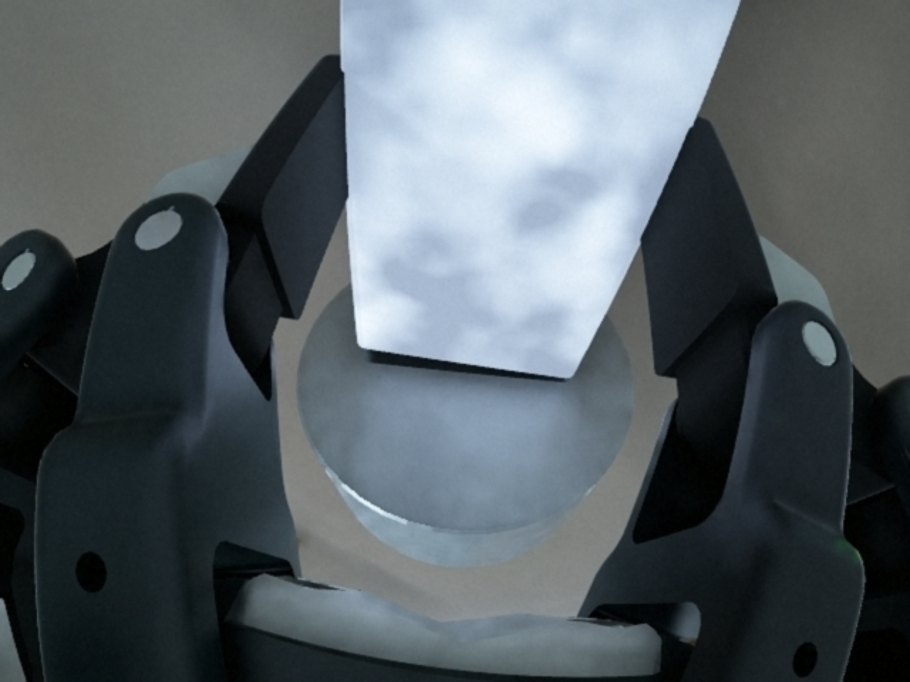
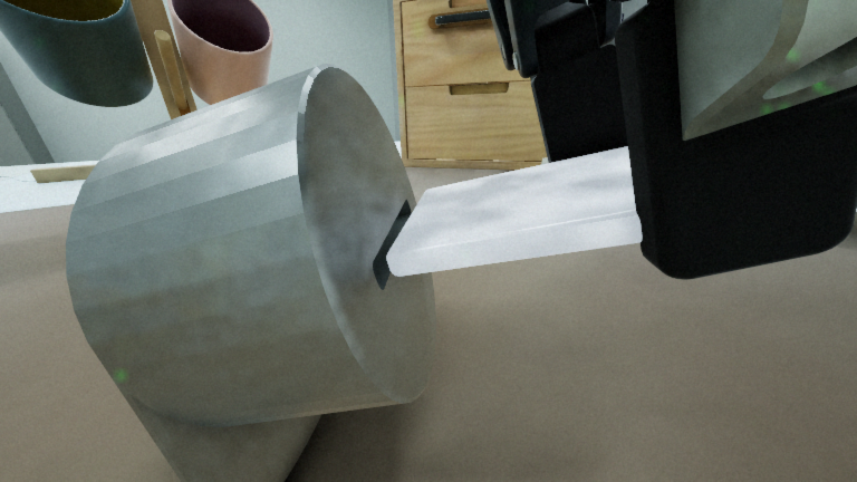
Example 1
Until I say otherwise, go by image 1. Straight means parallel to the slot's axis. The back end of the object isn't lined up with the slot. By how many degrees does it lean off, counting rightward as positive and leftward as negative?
+5°
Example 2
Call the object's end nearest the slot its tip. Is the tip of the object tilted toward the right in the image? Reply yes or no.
no
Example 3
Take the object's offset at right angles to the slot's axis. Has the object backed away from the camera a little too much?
No
